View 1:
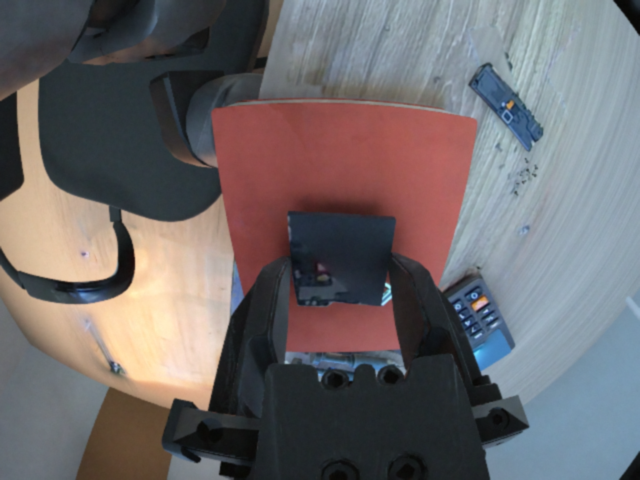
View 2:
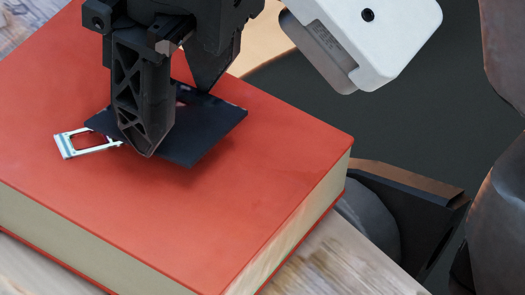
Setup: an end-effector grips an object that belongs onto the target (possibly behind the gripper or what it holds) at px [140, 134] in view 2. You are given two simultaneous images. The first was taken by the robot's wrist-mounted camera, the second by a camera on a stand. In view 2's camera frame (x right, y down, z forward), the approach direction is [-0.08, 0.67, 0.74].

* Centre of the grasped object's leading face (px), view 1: (342, 264)
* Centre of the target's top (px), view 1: (344, 265)
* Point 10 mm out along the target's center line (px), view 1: (345, 277)
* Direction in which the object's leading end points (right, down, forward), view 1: [-0.01, -0.64, 0.77]
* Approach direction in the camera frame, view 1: [-0.01, -0.54, 0.84]
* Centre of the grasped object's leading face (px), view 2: (166, 120)
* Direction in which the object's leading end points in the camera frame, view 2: [0.02, 0.72, 0.70]
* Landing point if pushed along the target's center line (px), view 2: (165, 142)
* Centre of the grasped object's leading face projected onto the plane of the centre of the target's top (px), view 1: (339, 246)
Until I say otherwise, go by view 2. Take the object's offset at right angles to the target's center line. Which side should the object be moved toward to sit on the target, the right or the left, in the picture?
left
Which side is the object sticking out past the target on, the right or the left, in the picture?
right
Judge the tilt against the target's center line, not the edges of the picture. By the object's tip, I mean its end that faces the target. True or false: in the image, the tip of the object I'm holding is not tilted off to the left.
True
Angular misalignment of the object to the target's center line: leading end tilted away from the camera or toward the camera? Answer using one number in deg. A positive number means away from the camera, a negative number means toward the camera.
-4
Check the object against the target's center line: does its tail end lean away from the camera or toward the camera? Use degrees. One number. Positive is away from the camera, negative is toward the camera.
4
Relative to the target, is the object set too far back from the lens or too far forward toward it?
Too far forward toward the lens, 4.4 mm.
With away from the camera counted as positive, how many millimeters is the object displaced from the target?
-4.4 mm
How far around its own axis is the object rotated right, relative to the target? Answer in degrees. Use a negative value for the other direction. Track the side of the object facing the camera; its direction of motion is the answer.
-1
